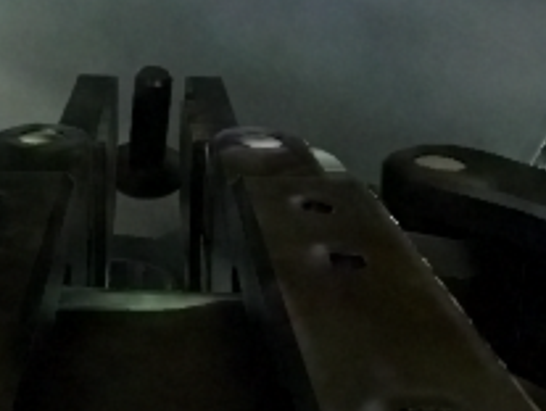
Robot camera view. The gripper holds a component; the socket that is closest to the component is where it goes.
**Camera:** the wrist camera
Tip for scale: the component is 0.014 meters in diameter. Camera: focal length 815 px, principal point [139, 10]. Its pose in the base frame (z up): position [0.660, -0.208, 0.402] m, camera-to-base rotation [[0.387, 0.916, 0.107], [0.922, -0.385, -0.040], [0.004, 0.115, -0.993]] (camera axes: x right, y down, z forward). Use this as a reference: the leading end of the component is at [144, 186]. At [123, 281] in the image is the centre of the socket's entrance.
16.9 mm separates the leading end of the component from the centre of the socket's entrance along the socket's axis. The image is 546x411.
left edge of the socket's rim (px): [75, 278]
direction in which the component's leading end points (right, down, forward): [-0.06, 0.91, 0.41]
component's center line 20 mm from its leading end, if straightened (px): [153, 68]
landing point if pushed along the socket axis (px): [137, 282]
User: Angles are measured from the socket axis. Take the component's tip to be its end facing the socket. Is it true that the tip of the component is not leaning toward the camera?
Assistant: Yes
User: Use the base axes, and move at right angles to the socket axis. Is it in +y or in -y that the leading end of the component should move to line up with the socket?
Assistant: -y
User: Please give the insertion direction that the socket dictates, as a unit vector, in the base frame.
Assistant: [0.89, -0.45, 0.00]
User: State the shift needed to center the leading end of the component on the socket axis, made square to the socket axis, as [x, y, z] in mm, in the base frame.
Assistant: [-1.1, -2.1, 0.1]
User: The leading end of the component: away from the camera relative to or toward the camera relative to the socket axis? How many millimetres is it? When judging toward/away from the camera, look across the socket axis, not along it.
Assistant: away, 0.2 mm
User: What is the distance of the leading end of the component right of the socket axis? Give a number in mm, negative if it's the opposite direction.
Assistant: +2.3
